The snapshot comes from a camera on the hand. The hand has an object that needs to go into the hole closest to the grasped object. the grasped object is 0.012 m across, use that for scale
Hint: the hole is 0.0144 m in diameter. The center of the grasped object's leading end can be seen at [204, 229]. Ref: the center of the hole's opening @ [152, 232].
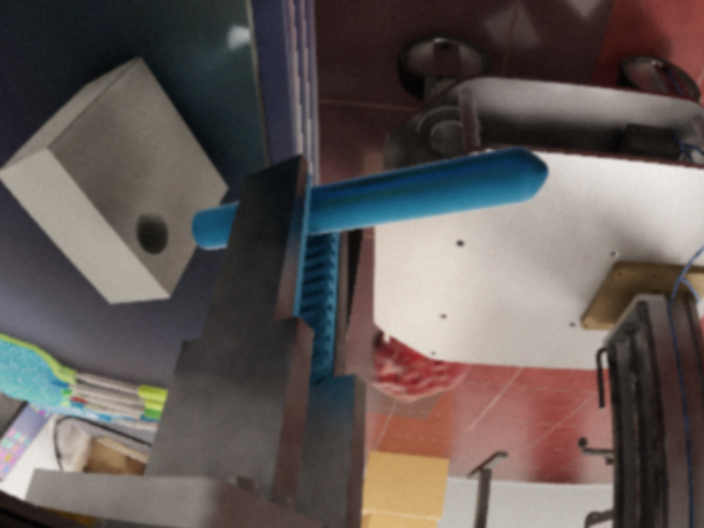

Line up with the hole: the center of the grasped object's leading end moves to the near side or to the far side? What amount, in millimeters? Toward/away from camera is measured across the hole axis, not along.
0 mm

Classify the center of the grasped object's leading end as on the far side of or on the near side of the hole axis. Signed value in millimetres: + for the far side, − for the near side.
0
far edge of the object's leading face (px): [218, 226]

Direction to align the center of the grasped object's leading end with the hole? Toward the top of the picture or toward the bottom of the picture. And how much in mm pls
up, 3 mm
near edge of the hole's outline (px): [136, 235]
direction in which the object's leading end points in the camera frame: [-0.78, 0.14, 0.61]
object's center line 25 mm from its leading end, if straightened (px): [277, 214]
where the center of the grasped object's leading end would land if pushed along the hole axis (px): [154, 239]

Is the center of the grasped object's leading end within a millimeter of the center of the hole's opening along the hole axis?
no
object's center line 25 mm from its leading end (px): [273, 217]

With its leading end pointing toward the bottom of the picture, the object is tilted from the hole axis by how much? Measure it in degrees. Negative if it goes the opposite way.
-1

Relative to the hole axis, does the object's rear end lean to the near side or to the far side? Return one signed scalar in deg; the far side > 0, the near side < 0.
-4

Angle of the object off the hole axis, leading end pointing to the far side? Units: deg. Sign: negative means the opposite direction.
4
